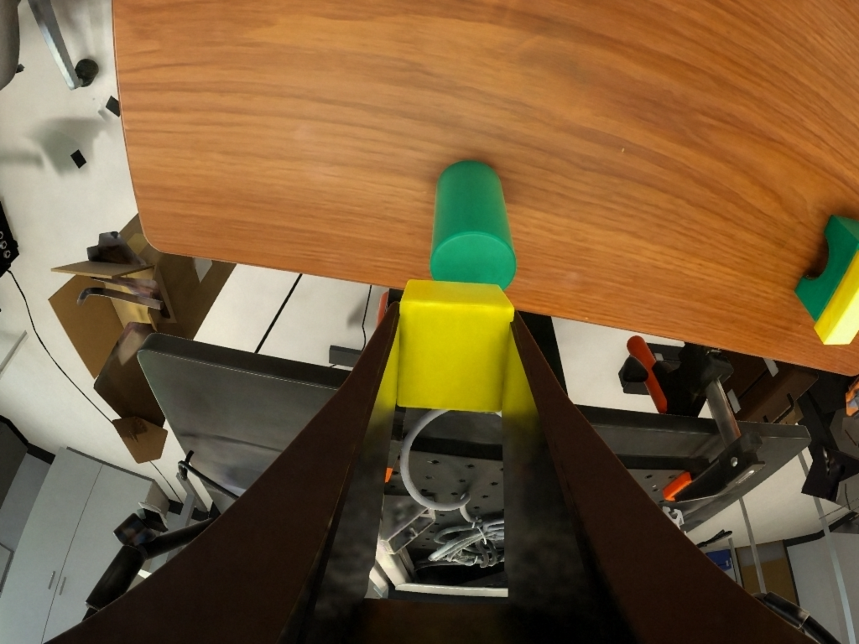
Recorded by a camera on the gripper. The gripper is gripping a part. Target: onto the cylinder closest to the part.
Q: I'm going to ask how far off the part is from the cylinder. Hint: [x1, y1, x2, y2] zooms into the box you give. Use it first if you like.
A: [370, 190, 630, 450]
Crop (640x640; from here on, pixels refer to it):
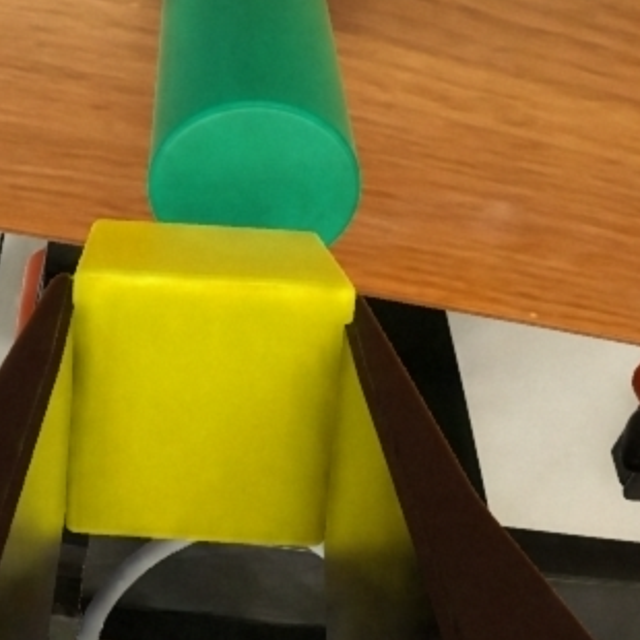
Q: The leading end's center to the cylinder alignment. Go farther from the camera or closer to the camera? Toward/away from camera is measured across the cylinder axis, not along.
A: closer
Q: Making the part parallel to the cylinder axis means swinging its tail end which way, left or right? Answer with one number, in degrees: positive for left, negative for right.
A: 2
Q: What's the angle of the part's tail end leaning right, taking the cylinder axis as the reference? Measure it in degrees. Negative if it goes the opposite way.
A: 2
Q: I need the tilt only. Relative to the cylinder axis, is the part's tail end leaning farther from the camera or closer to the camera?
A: closer
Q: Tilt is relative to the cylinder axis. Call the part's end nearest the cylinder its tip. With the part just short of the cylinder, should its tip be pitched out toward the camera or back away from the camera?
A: Out toward the camera
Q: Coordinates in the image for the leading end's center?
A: (198, 337)
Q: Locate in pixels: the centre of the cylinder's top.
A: (254, 193)
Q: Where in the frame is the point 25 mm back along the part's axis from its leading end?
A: (201, 406)
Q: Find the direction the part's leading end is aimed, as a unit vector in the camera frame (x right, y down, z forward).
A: [0.03, -0.29, 0.96]
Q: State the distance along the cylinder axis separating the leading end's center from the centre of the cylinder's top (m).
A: 0.0181 m
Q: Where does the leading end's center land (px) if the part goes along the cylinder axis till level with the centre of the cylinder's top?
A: (200, 247)
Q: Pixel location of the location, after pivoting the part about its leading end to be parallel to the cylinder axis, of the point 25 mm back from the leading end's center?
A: (193, 491)
